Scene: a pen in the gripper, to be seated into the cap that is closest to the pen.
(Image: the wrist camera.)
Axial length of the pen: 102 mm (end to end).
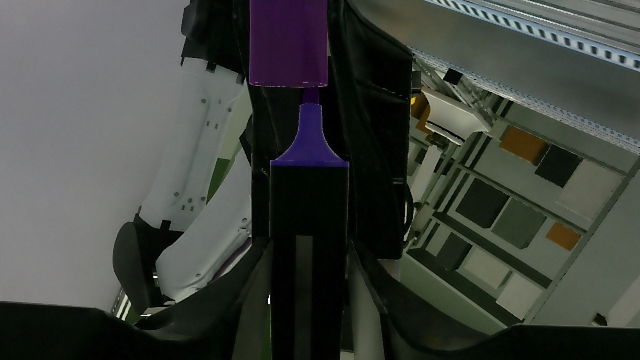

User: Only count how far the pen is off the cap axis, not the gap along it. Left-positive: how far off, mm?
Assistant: -7.9 mm
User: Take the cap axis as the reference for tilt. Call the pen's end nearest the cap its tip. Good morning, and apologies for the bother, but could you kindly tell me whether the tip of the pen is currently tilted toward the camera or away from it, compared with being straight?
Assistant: Away
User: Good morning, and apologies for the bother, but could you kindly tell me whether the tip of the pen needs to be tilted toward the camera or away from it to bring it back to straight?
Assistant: Toward
